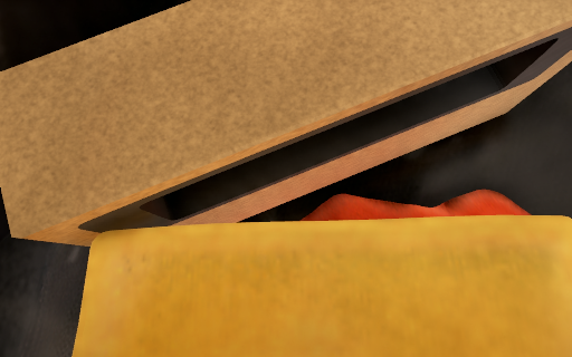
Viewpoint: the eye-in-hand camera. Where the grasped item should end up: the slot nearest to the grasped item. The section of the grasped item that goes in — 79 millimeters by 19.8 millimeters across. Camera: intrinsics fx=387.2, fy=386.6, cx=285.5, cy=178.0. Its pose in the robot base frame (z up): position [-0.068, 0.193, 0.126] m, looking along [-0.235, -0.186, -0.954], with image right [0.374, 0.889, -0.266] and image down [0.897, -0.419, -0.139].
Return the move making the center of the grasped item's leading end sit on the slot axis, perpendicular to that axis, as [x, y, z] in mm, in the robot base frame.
[0.0, 11.3, -3.9]
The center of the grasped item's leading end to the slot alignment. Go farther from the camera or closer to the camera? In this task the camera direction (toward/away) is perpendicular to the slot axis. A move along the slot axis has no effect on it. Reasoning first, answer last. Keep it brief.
Leading end at (323, 232), slot at (348, 138)
Gap along the axis ≈ 15.2 mm
Pushed straight in, it lands at (291, 159)
Its miss has a component of 4.1 px closer to the camera
Scale that way ≈ 1.38 px/mm
Offset = 4.1 / 1.38 = 3.0 mm
Final answer: Farther
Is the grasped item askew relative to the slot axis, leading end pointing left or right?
Right
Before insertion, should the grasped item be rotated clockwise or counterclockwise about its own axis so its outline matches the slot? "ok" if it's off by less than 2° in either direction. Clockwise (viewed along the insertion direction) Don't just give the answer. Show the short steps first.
Across its leading end, its midline runs from (122, 238) to (545, 226)
Matched to the slot, that would run from (119, 237) to (543, 227)
So it's rolled about 1° counterclockwise
Final answer: ok
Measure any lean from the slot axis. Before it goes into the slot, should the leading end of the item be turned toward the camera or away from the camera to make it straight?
toward
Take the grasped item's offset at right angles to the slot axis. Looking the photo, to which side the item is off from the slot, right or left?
Left
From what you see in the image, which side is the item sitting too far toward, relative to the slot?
The left
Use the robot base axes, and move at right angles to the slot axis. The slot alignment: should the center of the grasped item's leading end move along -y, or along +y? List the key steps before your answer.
Move right ≈ 11.5 mm, along [0.00, 1.00, -0.08]
Move farther from the camera ≈ 3.0 mm, along [0.00, -0.08, -1.00]
y: 11.5 × 1.0 + 3.0 × -0.08 = 11.3 mm
Final answer: +y
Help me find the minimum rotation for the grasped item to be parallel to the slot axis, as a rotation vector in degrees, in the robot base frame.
[0, 15, 18]
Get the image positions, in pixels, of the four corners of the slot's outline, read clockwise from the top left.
(133, 206), (563, 35), (504, 88), (173, 222)
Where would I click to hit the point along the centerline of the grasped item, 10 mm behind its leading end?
(325, 289)
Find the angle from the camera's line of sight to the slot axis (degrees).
75
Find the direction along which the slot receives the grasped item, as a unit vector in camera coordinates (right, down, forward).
[-0.37, -0.90, 0.23]
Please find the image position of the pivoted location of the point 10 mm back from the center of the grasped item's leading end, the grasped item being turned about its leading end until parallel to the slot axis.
(345, 285)
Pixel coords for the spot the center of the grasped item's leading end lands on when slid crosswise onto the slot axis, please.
(381, 209)
